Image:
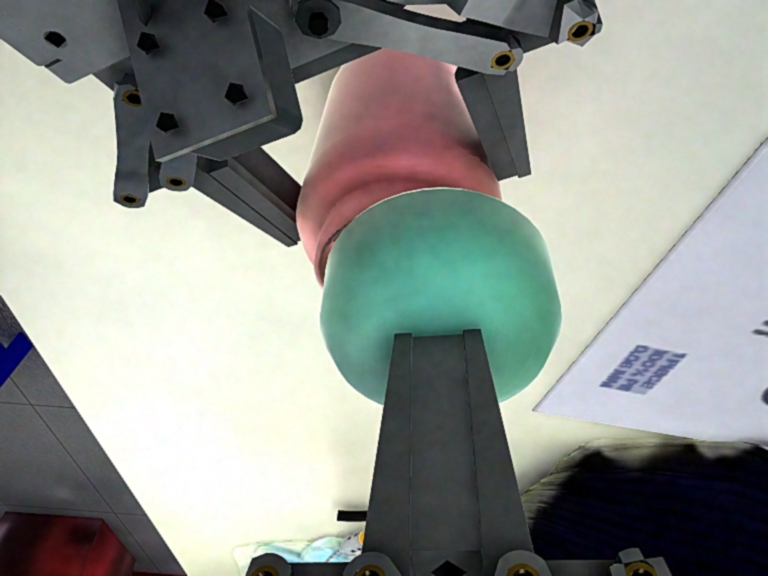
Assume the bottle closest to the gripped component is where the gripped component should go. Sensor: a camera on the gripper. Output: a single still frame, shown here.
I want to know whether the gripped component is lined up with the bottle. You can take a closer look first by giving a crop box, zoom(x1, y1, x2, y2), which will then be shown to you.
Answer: zoom(210, 110, 590, 490)
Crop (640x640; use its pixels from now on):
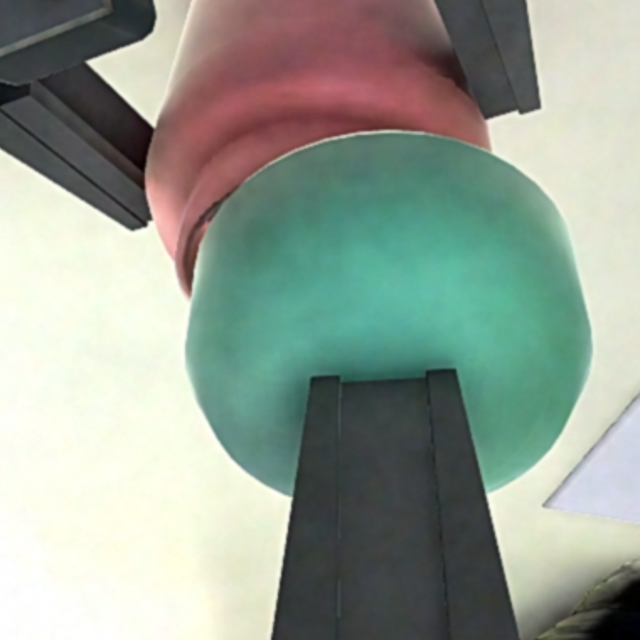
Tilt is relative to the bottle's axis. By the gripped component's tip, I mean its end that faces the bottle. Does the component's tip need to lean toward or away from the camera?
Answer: It needs to lean toward the camera.
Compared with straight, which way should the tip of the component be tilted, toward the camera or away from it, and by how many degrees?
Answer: Toward the camera, 4°
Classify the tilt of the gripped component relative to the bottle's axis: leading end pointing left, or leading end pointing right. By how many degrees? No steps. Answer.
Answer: 1 deg left
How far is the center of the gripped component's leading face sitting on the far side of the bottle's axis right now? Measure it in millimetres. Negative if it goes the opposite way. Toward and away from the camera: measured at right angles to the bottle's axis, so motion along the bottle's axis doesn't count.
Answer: -3
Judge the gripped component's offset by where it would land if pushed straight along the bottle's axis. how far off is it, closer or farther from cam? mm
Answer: closer, 3 mm
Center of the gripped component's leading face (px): (381, 279)
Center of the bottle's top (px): (313, 275)
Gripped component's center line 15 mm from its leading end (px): (383, 331)
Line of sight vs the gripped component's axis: 41 deg
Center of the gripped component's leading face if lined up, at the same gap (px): (312, 288)
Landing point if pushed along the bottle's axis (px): (381, 266)
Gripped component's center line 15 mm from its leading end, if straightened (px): (382, 335)
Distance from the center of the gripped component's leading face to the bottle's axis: 14 mm
